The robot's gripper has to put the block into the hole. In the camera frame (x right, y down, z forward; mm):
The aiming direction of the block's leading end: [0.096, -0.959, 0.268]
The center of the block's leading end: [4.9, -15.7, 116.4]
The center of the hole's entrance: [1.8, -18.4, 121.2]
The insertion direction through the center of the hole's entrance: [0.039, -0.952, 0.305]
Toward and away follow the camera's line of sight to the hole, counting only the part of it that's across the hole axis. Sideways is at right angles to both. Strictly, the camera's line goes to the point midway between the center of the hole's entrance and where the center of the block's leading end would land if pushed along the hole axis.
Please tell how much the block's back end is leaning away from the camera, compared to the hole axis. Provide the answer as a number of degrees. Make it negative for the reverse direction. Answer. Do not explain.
2

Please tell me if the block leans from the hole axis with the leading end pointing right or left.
right

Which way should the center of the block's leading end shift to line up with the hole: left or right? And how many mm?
left, 3.4 mm

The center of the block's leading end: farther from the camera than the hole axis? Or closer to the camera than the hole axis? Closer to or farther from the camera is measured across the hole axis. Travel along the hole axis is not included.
closer
